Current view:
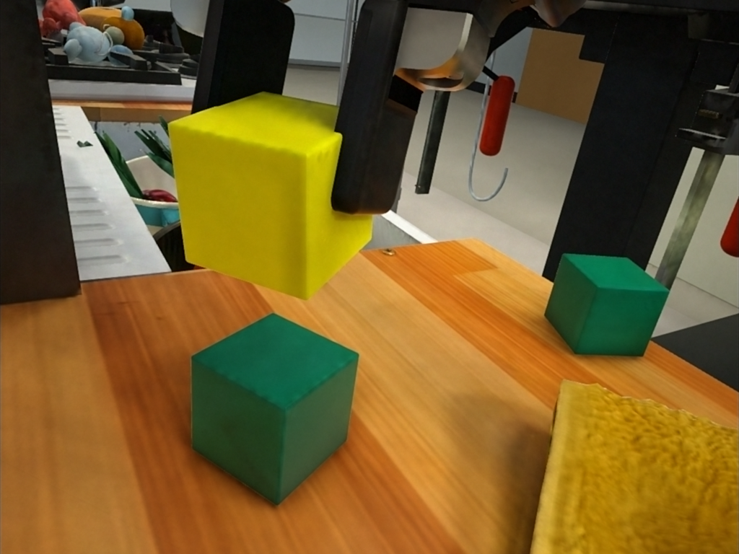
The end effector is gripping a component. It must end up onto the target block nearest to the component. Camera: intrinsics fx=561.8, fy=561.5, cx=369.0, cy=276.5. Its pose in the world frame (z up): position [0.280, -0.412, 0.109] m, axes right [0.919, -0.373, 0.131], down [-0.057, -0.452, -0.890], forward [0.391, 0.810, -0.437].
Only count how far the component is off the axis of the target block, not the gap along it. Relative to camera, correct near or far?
Far
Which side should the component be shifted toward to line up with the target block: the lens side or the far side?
the far side
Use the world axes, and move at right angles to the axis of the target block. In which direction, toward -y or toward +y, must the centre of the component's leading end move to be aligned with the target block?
+y
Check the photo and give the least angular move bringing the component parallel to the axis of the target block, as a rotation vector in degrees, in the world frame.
[-4, 6, 0]
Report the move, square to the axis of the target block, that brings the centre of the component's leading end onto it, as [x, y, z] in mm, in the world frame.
[1.0, 1.6, 0.0]
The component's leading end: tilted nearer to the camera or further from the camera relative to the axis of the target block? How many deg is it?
Further, 5°
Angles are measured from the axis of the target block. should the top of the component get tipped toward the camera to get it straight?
no
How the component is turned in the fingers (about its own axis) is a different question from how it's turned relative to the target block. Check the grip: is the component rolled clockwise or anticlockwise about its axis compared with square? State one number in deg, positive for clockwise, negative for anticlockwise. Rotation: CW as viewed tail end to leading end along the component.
-2
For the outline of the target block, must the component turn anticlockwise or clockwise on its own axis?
Clockwise
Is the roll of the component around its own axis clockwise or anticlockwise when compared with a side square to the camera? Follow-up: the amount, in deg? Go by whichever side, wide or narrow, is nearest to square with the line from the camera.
Clockwise, 33°
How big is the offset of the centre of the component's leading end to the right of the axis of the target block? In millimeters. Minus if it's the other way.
-0.5
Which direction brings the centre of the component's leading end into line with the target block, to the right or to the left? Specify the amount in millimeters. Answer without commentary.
Right, 0.5 mm
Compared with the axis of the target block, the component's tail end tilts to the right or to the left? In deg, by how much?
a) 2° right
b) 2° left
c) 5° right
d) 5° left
d
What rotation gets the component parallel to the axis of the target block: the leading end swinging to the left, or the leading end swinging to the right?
Left
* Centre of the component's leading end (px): [283, 250]
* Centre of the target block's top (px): [278, 353]
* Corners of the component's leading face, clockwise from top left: [184, 262], [265, 210], [372, 240], [307, 302]
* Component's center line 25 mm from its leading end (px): [280, 138]
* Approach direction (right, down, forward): [-0.13, 0.89, 0.44]
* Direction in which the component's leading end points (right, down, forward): [-0.06, 0.85, 0.53]
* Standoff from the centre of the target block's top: 28.3 mm
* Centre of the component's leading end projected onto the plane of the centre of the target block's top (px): [275, 358]
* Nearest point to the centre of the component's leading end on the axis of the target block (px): [286, 247]
